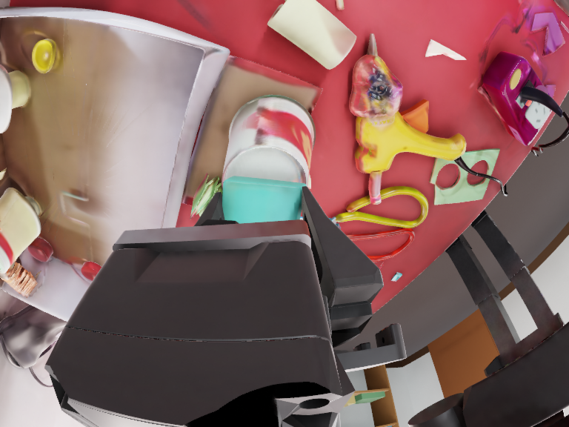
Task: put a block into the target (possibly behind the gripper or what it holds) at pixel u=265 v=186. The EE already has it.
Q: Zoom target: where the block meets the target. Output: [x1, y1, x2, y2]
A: [190, 100, 350, 260]
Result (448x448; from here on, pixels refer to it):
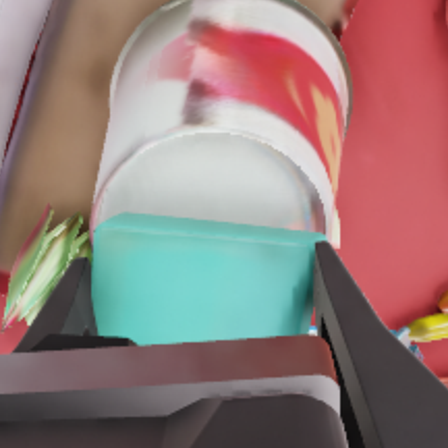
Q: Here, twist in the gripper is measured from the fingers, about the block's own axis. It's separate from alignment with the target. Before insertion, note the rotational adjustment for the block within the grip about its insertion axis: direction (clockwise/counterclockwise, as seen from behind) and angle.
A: Counterclockwise, 10.8°
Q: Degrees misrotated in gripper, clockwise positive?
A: +10.8°
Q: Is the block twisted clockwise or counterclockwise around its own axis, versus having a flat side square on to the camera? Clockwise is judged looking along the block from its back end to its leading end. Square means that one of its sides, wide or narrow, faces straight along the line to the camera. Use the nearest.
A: clockwise
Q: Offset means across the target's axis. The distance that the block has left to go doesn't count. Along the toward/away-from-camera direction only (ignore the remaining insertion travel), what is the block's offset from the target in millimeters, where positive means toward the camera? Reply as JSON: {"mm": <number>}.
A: {"mm": -14.4}
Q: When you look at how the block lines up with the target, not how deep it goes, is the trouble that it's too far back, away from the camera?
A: Yes
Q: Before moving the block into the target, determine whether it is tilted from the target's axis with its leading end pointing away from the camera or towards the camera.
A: away
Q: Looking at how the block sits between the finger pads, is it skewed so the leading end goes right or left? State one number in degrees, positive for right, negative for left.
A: 0.5
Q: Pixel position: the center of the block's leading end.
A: [210, 301]
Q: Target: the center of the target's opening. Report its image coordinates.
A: [211, 241]
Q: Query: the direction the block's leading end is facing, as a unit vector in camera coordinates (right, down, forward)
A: [-0.05, -0.53, 0.85]
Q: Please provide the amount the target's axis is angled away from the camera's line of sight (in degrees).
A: 33.3 degrees
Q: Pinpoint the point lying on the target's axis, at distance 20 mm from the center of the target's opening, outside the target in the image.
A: [211, 297]
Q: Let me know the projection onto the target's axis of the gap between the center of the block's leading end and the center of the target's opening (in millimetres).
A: 2.8 mm
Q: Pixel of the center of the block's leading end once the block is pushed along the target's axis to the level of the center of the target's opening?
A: [210, 294]
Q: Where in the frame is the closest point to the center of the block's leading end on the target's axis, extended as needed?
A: [211, 248]
